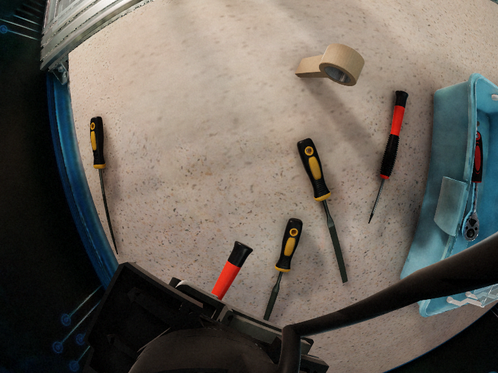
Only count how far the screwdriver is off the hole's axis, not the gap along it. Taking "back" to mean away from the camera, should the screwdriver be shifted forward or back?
back
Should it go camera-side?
No.
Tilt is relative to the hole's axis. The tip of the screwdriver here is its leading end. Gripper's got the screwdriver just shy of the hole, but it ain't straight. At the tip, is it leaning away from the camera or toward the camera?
Away
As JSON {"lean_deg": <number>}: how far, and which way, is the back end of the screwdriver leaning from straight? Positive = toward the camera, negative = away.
{"lean_deg": 22.9}
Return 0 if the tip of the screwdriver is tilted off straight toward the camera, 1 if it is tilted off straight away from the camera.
1
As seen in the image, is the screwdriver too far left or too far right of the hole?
Too far left
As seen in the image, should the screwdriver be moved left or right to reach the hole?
Right
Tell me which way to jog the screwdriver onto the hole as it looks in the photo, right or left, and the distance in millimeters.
Right, 3.6 millimeters
